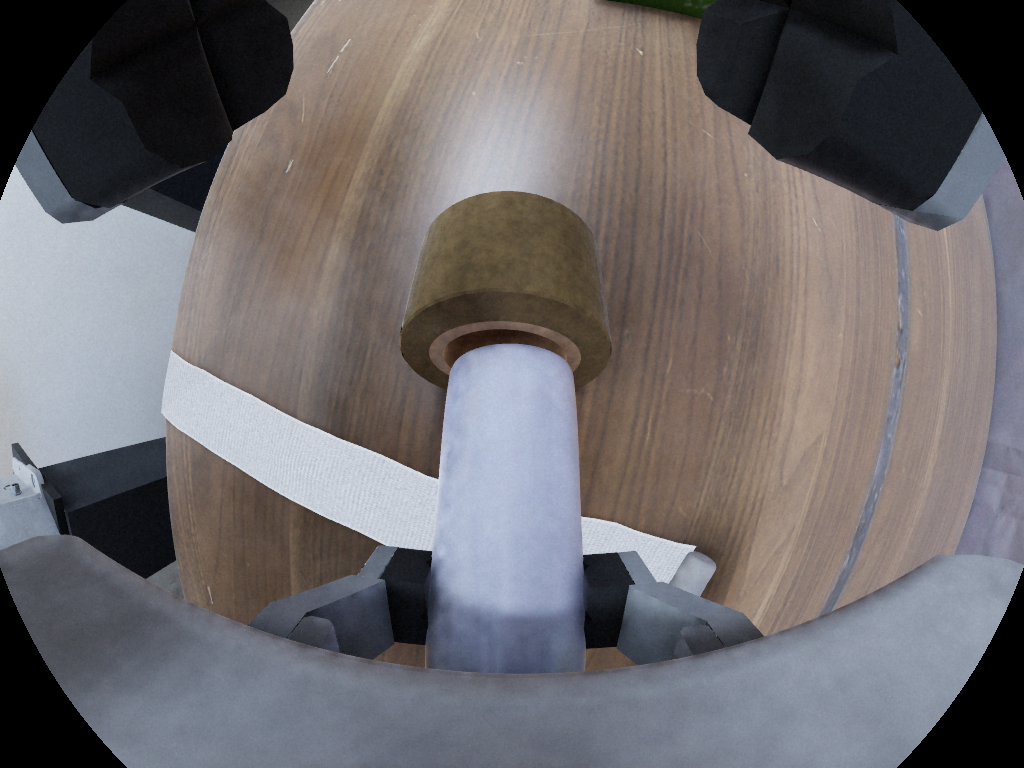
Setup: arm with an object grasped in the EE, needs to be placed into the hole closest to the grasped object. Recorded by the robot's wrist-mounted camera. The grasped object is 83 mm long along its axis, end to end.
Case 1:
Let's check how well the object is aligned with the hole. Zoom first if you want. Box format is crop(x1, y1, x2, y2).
crop(290, 200, 820, 730)
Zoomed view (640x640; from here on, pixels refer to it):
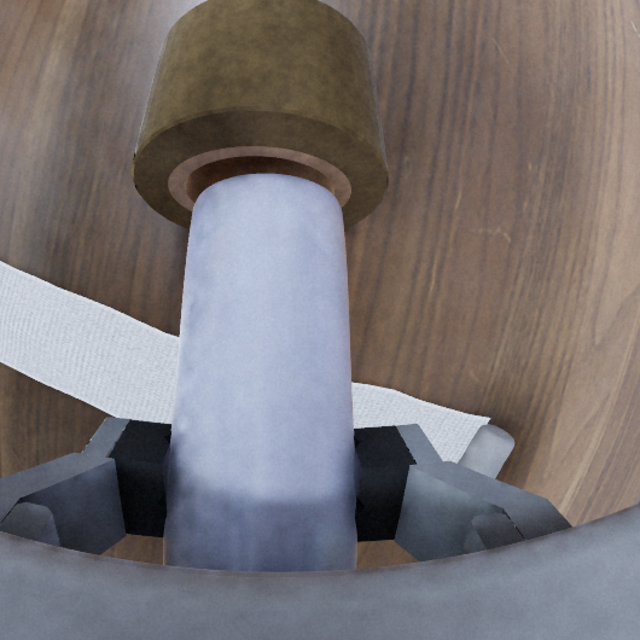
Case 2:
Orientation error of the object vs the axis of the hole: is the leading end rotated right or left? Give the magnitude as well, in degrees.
1° left
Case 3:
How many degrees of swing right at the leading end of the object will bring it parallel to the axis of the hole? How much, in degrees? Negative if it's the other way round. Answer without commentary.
+1
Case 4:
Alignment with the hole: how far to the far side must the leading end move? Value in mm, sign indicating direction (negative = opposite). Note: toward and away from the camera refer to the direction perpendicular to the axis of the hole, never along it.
-1
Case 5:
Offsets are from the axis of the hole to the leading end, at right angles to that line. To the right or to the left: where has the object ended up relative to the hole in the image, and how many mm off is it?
To the right, 2 mm
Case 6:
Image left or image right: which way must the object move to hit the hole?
Image left
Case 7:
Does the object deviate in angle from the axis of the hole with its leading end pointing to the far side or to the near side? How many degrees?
6° to the far side
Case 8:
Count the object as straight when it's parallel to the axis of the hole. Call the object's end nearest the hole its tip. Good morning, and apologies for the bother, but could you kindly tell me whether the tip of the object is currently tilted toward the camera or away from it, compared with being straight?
Away
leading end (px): (267, 210)
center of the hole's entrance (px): (259, 192)
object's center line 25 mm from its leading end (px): (265, 309)
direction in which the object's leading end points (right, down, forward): [0.02, -0.85, 0.53]
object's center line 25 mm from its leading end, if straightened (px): (263, 313)
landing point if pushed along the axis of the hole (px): (268, 194)
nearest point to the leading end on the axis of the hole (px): (258, 208)
